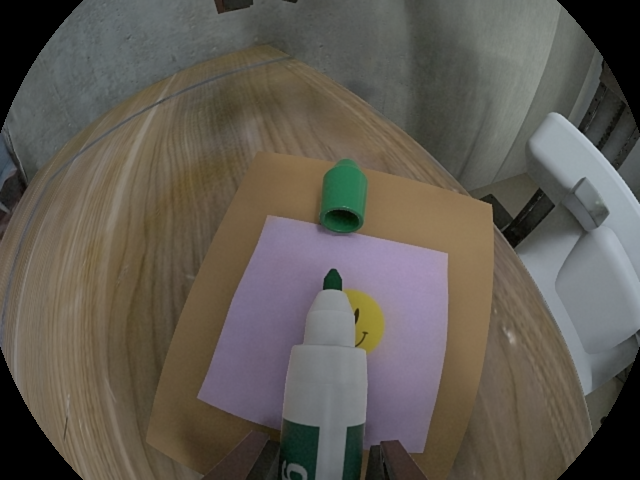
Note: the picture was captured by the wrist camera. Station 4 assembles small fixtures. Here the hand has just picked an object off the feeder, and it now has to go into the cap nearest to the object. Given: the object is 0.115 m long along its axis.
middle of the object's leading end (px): (333, 269)
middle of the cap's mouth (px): (341, 221)
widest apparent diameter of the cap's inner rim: 36 px
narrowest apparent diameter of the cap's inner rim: 21 px
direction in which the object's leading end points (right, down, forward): [0.07, -0.83, 0.56]
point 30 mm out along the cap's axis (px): (331, 306)
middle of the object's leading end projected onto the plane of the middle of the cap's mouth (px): (341, 204)
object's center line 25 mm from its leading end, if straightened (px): (320, 365)

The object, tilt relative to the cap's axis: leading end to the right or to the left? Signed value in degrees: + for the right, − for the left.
-4

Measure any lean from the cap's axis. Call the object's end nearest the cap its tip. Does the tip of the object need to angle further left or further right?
Further right

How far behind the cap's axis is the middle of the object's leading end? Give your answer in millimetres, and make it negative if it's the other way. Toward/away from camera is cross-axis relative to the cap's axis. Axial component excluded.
-9.1

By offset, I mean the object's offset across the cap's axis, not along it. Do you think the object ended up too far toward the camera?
Yes

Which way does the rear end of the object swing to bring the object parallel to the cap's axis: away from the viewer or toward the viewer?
away

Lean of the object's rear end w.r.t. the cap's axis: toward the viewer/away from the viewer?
toward
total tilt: 5°
